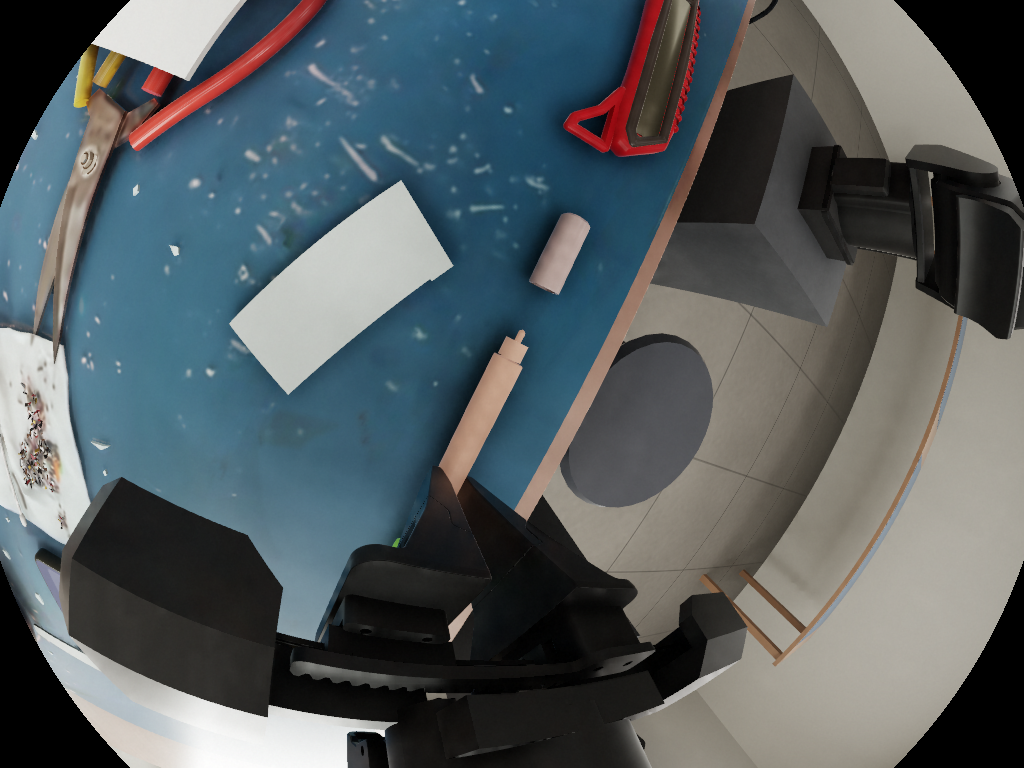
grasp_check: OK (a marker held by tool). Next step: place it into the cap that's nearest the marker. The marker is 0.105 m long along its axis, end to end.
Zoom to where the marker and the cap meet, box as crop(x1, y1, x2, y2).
crop(460, 270, 630, 440)
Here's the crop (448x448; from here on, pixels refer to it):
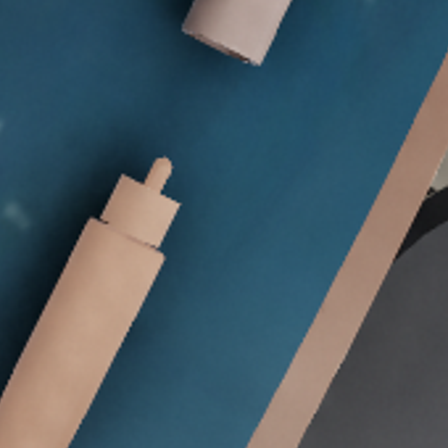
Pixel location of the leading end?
[166, 158]
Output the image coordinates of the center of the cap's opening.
[219, 47]
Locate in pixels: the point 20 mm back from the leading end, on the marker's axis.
[102, 286]
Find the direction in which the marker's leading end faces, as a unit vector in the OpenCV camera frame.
[0.45, -0.89, -0.11]
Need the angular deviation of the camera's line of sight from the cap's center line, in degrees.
85
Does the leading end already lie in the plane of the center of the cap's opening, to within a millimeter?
no
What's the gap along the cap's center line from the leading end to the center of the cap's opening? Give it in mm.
17.2 mm
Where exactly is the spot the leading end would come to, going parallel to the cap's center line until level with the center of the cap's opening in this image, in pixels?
[219, 47]
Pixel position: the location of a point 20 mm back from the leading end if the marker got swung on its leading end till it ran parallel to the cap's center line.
[106, 286]
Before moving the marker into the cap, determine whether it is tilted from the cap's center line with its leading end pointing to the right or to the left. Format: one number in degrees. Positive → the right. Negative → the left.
2
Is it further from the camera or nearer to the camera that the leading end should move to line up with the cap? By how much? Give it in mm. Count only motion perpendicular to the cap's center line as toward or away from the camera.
Unclear from this view: probably between 10.0 mm nearer and 8.0 mm further. I'd look again from closer, or from another side.
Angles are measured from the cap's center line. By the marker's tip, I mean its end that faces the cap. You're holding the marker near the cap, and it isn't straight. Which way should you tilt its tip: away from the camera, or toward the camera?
toward
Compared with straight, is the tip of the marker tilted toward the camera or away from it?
The tip is tilted 4° away from the camera.
